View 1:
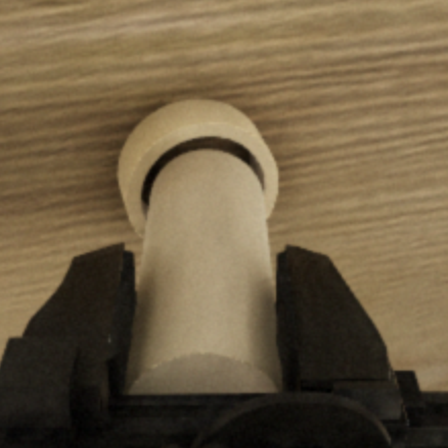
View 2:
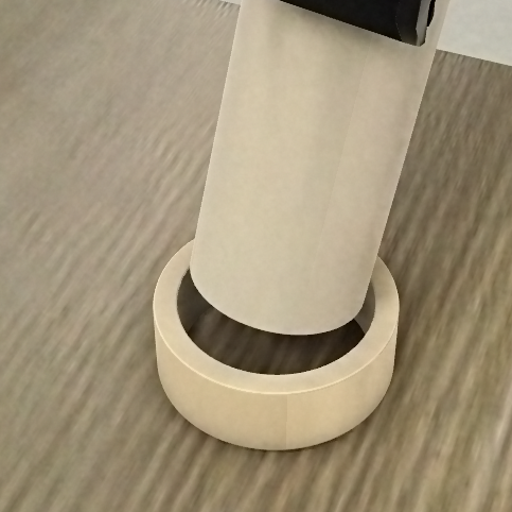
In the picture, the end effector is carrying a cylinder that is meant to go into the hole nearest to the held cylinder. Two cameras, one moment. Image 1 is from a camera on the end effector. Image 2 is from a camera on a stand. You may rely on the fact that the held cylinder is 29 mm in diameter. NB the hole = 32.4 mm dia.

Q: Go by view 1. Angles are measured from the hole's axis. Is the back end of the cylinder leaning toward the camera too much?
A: Yes
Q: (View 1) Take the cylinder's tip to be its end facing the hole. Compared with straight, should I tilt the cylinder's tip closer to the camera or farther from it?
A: Closer to the camera.
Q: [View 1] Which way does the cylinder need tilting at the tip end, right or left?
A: Left
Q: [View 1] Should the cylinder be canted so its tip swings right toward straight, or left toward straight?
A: Left
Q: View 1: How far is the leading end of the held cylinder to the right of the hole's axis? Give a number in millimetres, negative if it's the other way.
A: -0.1
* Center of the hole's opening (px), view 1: (203, 193)
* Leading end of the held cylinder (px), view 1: (207, 201)
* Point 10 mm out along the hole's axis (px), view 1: (212, 213)
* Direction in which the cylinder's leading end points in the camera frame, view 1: [-0.02, -0.49, 0.87]
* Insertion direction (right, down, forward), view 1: [-0.25, -0.56, 0.79]
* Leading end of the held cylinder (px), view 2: (277, 279)
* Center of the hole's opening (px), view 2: (276, 297)
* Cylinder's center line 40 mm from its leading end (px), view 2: (330, 61)
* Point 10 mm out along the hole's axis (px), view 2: (276, 254)
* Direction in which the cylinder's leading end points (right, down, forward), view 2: [-0.22, 0.82, 0.53]
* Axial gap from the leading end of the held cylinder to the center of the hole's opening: 4.3 mm
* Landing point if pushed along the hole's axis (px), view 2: (277, 297)
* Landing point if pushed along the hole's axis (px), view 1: (203, 193)
